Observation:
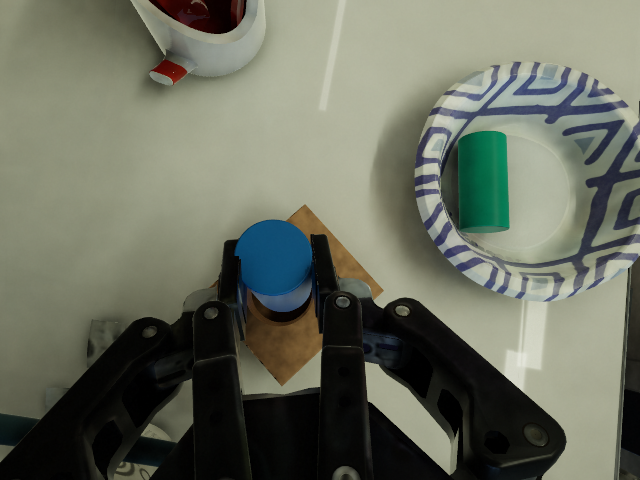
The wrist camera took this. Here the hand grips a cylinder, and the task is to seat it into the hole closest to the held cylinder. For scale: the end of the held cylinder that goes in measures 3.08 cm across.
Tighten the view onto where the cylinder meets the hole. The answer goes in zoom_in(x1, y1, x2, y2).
zoom_in(210, 220, 360, 370)
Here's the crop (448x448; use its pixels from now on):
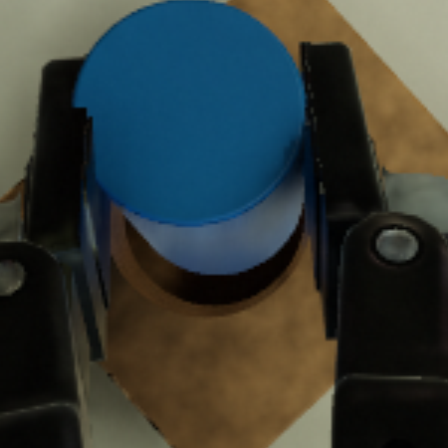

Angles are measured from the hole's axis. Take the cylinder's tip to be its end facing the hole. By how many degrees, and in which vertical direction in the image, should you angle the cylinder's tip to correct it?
9° up

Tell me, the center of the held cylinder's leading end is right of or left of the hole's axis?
right

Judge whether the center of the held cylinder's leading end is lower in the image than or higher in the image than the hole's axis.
higher

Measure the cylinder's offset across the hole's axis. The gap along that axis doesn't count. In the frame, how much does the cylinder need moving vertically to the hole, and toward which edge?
4.0 mm, toward the bottom edge

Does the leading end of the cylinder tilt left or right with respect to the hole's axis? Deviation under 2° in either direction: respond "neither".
neither
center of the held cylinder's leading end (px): (217, 187)
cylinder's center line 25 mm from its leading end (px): (209, 157)
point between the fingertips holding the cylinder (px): (196, 104)
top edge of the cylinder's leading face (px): (218, 102)
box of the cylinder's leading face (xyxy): [129, 103, 304, 275]
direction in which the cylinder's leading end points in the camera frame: [-0.04, 0.29, 0.96]

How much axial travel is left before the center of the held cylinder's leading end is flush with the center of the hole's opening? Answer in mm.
Can't tell exactly when looking along the axis: roughly 0 to 20 mm. A look from the side would settle it.
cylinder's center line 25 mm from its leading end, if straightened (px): (212, 182)
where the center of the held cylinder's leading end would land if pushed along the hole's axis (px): (217, 188)
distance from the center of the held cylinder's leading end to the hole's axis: 4.4 mm
